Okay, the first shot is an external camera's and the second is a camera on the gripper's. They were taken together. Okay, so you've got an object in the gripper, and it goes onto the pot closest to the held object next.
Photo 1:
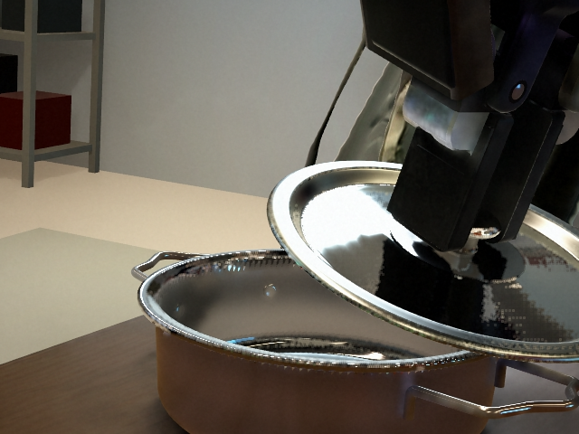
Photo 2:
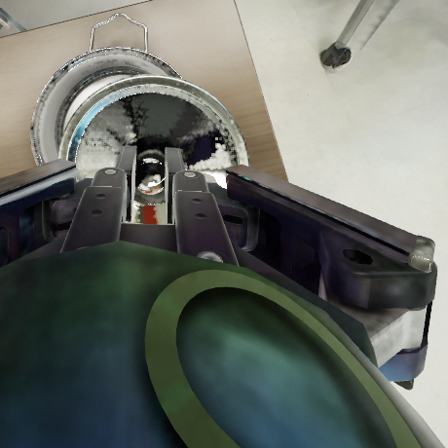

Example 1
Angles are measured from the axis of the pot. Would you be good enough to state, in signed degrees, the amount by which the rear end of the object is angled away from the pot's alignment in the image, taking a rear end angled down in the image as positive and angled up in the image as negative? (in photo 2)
+16.1°
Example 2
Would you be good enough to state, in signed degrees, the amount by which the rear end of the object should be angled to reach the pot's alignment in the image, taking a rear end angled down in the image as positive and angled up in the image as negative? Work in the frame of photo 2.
-16.1°
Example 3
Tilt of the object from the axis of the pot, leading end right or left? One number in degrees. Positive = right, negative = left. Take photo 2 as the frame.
1.0
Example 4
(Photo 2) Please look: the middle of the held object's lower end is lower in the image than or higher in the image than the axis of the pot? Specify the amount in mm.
21 mm lower
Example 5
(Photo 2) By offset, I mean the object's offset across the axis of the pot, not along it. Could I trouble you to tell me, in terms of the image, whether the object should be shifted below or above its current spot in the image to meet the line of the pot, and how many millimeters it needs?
Above, 21 mm
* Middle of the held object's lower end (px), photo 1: (452, 257)
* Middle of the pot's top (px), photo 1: (330, 297)
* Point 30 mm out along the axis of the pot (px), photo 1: (338, 184)
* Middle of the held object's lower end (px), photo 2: (151, 168)
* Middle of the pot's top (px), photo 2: (114, 129)
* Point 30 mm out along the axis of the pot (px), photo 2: (104, 125)
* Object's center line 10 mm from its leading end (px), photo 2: (150, 175)
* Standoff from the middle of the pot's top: 13 mm
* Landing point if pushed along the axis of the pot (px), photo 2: (152, 167)
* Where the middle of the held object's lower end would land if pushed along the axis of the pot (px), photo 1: (448, 304)
